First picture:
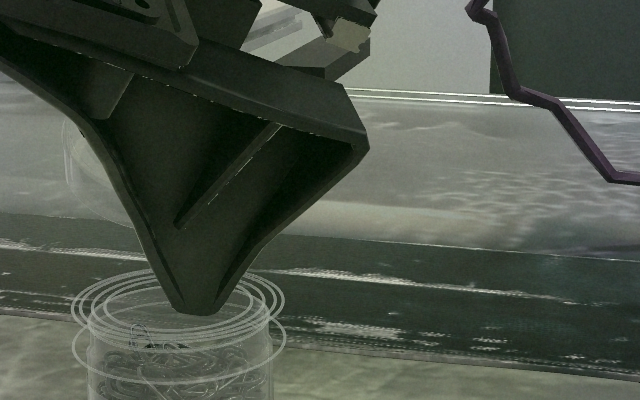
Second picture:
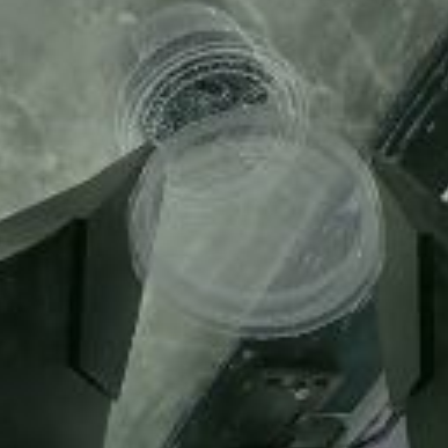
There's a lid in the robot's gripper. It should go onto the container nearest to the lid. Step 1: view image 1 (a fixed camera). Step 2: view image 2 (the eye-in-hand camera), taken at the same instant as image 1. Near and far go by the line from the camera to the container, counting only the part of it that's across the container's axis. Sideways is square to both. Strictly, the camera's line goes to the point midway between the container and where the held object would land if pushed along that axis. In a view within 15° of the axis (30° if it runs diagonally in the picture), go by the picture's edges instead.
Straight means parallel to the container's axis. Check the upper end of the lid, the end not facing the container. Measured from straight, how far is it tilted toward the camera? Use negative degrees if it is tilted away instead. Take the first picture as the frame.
23°
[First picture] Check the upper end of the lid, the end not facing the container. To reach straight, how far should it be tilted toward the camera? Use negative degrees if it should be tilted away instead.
-23°
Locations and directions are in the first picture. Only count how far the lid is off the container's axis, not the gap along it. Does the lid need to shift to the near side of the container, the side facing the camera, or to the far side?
far
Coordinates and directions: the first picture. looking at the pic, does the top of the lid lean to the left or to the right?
right
